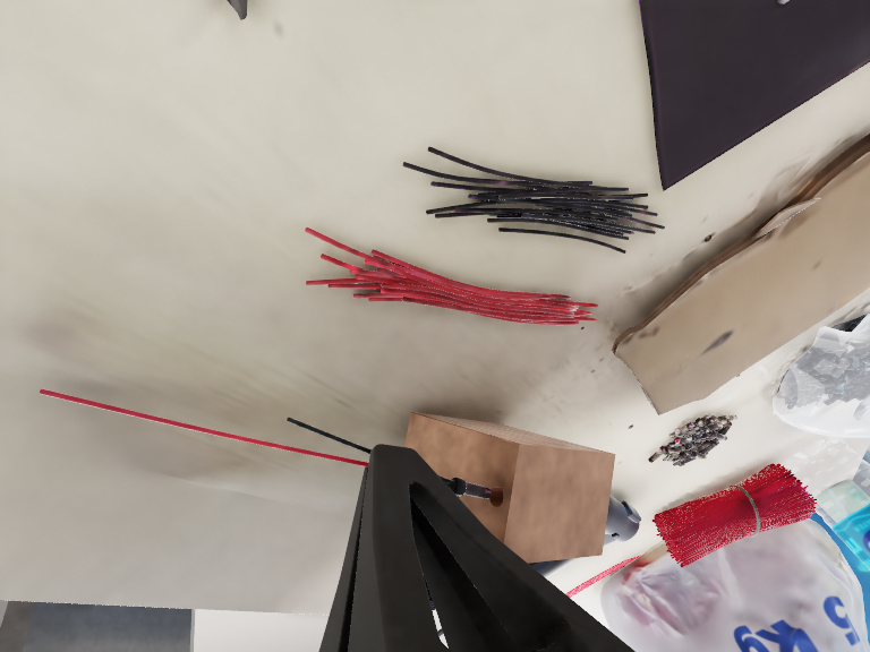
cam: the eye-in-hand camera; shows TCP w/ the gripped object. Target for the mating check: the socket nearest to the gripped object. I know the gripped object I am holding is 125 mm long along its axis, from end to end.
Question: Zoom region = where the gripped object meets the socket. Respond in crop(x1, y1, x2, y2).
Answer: crop(420, 440, 540, 560)
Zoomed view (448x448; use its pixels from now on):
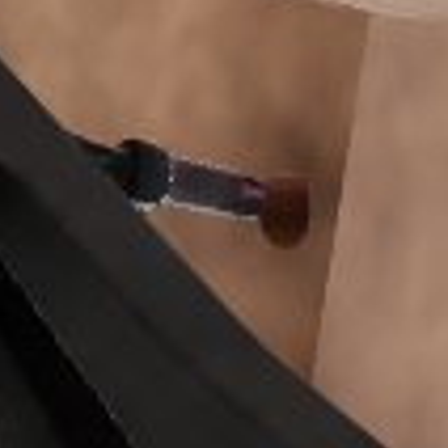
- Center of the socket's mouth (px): (285, 208)
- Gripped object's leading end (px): (258, 199)
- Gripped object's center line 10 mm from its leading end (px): (167, 177)
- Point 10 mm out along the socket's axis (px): (202, 207)
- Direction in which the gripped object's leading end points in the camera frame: [0.84, 0.34, 0.43]
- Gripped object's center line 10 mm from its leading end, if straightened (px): (173, 198)
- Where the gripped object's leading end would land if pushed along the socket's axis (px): (280, 200)
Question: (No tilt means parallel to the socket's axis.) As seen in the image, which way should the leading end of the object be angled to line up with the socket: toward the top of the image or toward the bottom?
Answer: top
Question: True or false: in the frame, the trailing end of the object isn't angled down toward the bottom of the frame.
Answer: True
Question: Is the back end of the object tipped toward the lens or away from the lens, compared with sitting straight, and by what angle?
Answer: Away from the lens, 6°
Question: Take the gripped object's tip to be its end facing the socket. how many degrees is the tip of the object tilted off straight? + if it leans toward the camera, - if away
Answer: +6°
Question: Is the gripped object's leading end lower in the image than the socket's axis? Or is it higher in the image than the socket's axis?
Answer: Higher
